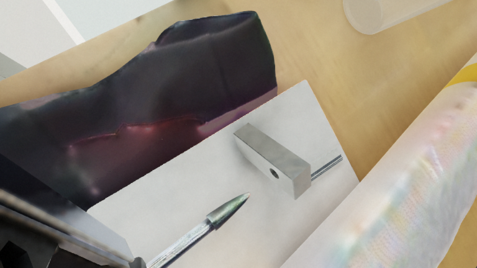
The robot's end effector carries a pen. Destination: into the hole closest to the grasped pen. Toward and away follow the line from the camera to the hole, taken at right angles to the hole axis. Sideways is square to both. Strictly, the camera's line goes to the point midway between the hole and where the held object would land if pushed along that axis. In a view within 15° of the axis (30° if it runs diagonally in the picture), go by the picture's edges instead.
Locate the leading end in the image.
[249, 193]
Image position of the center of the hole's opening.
[274, 173]
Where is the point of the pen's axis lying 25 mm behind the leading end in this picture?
[217, 219]
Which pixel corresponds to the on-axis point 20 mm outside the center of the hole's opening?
[250, 193]
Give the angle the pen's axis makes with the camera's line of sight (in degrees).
71
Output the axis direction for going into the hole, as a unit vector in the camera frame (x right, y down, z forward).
[0.78, -0.55, 0.30]
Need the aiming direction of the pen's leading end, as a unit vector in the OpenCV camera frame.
[0.77, -0.48, 0.42]
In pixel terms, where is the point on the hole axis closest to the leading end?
[250, 192]
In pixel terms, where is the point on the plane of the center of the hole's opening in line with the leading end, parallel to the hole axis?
[272, 174]
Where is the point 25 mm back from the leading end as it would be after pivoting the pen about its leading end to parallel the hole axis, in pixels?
[217, 220]
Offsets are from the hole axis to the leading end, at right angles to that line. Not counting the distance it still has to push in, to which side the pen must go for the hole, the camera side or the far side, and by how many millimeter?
To the camera side, 4 mm.
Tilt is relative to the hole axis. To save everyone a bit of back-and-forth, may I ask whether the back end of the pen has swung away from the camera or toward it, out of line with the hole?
Toward
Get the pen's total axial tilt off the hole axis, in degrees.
8
